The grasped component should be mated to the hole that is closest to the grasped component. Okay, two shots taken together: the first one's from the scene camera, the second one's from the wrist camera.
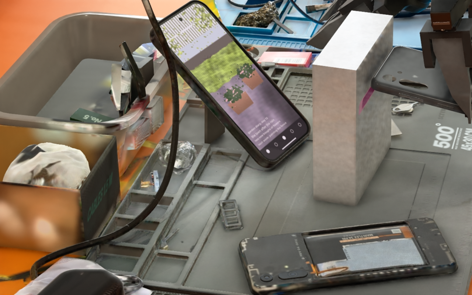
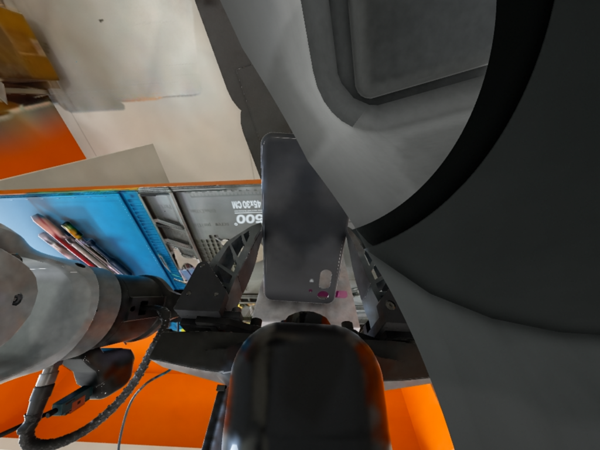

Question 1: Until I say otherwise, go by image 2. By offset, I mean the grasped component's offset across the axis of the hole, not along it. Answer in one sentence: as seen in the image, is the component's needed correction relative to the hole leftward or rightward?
Its needed correction is rightward.
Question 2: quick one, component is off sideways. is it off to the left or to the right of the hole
to the left
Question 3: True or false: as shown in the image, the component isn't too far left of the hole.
False
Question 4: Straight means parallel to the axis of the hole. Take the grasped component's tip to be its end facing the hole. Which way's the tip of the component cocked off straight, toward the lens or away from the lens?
Toward
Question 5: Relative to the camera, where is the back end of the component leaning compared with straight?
Away from the camera
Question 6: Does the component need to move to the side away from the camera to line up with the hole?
Yes
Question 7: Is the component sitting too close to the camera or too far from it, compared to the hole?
Too close
